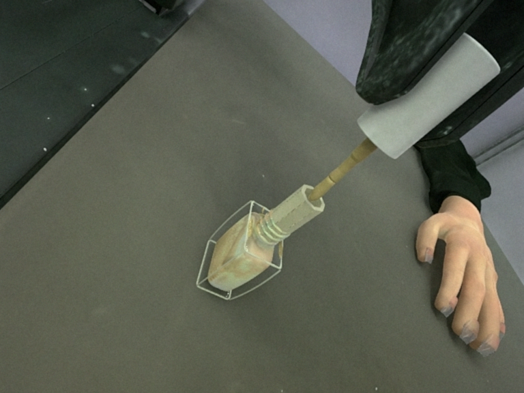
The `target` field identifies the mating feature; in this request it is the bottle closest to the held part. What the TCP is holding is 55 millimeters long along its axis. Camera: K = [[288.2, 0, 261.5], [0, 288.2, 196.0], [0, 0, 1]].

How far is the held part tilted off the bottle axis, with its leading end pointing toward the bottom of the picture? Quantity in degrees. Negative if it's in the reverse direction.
5

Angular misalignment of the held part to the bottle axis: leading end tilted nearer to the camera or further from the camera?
nearer

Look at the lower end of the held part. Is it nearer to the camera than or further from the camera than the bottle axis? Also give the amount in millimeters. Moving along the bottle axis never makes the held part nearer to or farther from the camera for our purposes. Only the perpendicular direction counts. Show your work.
Leading end at [310, 199], bottle at [313, 197]
Gap along the axis ≈ 2.0 mm
Pushed straight in, it lands at [306, 202]
Its miss has a component of 8.6 px nearer to the camera
Scale that way ≈ 1.46 px/mm
Offset = 8.6 / 1.46 = 5.9 mm
=> nearer, 5.9 mm
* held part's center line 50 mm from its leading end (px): [454, 68]
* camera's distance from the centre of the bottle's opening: 10.1 cm
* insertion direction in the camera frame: [-0.61, 0.53, 0.59]
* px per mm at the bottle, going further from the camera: 1.4
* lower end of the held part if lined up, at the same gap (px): [317, 194]
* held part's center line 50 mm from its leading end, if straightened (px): [468, 80]
